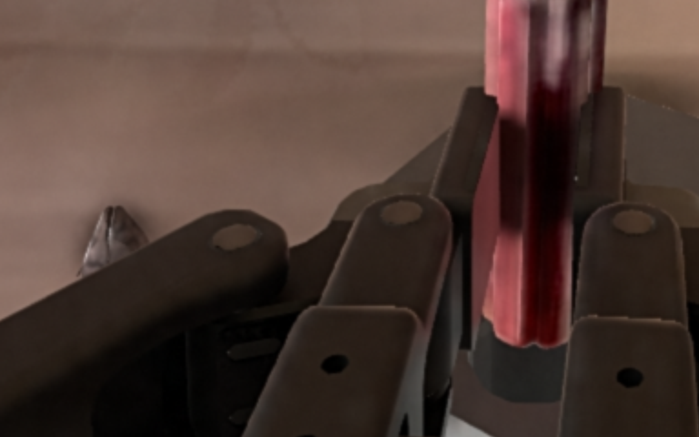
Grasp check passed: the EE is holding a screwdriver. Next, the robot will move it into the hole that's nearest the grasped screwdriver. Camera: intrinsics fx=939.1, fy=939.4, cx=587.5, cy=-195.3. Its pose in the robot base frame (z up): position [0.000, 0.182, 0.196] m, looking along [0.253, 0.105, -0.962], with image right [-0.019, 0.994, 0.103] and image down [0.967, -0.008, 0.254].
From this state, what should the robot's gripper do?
Move the screwdriver 0.2 cm closer to the camera. Then push it straight in.
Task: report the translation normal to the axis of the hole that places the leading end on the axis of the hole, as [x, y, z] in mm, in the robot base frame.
[0.0, -0.5, 1.8]
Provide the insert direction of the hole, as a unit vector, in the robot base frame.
[1.00, 0.00, 0.00]
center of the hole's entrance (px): (533, 348)
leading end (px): (536, 317)
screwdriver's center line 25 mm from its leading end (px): (539, 193)
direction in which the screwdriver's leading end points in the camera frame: [-0.03, 0.97, 0.23]
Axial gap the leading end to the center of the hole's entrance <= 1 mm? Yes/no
no
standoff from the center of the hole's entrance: 0.5 cm
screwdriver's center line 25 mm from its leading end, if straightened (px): (537, 195)
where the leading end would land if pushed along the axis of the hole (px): (536, 340)
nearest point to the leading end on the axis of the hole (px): (534, 326)
